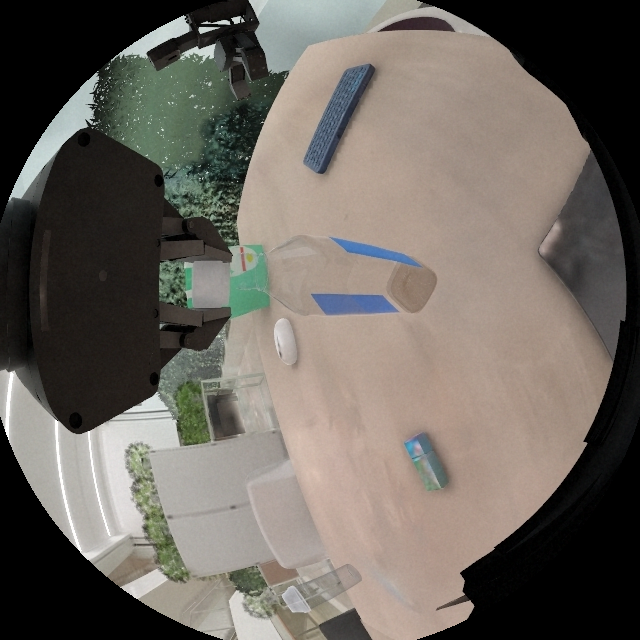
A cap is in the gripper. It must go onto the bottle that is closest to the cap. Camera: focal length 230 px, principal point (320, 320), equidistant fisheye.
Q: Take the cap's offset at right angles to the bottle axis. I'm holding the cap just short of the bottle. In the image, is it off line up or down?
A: down
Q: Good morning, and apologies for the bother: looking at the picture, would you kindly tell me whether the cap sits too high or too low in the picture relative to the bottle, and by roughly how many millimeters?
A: Too low, by 9.2 mm
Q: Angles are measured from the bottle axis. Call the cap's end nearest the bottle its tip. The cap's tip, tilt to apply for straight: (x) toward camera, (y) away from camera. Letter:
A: y
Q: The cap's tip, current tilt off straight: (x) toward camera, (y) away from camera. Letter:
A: x
